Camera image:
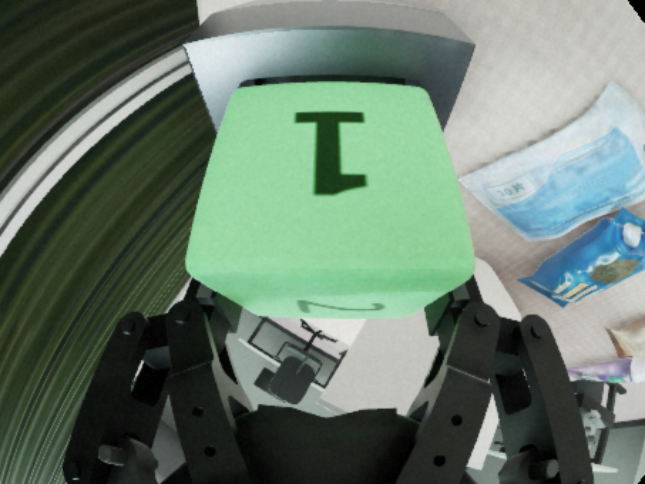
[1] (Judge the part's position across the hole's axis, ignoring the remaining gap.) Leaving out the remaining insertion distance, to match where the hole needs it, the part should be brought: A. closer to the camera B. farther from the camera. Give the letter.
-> B

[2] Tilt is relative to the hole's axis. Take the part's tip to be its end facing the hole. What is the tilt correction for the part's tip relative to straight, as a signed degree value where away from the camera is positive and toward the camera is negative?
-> +2.4°
